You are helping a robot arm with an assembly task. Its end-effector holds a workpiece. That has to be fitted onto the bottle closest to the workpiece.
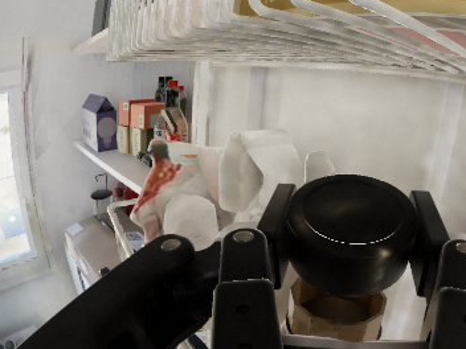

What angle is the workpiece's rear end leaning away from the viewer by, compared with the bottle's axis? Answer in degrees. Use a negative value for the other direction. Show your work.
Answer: If it were straight, the workpiece would be seen about 63° from end-on
It's seen about 46° from end-on
Its rear end leans 63 - 46 = 17° toward the viewer, so its bottom points away from the viewer
Answer: -17

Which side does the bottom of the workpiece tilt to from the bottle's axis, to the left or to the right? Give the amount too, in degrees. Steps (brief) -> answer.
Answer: Bottom at (348, 248)
10 mm back along its center line: (350, 227)
If it were straight, that would be at (353, 223)
The difference has a component of 1.7 px to the left
At about 2.87 px/mm, that's 1.7 / 2.87 = 0.6 mm
Its rear end leans asin(0.6 / 10) = 3° that way, so its bottom points to the right
Answer: 3 degrees right

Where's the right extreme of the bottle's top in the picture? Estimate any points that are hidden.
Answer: (387, 301)

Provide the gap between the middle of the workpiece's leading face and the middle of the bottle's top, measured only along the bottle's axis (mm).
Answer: 20.6

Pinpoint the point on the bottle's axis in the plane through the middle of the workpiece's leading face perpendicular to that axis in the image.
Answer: (347, 248)

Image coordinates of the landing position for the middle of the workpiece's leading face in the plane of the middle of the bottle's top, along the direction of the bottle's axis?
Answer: (340, 293)
